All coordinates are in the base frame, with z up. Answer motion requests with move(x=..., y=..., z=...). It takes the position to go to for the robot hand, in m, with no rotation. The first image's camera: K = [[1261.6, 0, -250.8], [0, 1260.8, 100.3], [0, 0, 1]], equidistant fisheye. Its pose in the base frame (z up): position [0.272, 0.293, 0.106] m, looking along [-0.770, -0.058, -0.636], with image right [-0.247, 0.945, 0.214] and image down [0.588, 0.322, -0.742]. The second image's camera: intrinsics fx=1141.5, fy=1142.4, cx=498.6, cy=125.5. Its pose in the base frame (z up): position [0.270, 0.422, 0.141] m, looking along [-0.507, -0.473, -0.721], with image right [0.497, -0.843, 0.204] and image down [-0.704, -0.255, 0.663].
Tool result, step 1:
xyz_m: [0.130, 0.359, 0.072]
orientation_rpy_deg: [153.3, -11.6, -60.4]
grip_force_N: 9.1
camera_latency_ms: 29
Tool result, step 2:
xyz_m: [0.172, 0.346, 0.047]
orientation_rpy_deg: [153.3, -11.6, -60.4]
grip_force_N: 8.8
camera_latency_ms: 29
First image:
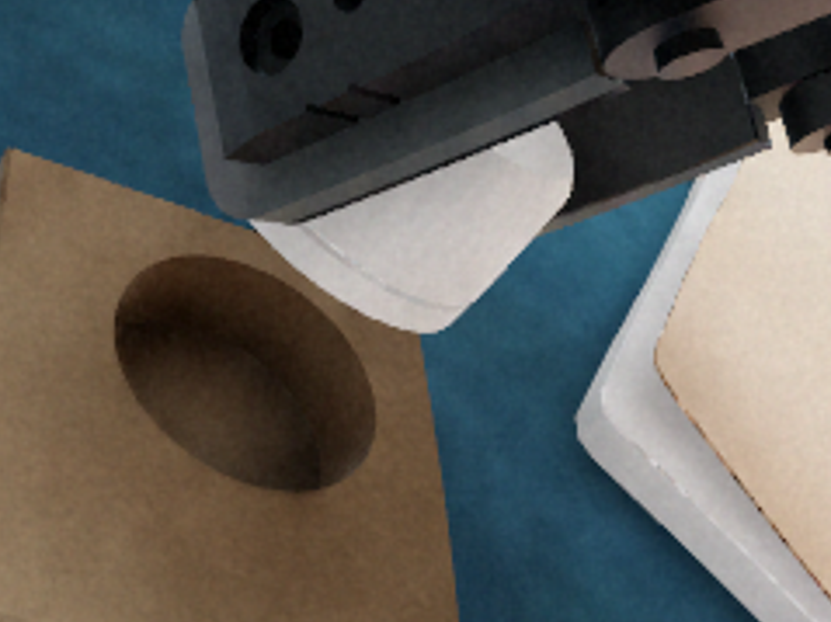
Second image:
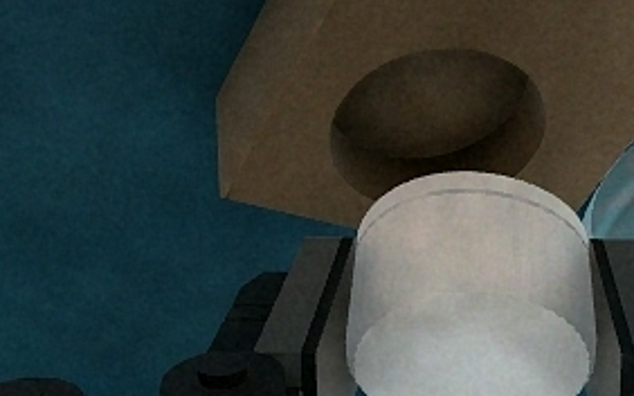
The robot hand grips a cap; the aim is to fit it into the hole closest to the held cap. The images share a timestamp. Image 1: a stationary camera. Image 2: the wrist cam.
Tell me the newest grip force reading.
8.8 N
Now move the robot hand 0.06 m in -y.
move(x=0.172, y=0.286, z=0.047)
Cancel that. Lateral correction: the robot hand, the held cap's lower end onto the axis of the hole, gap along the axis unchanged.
move(x=0.173, y=0.348, z=0.047)
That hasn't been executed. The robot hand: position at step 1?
[0.130, 0.359, 0.072]
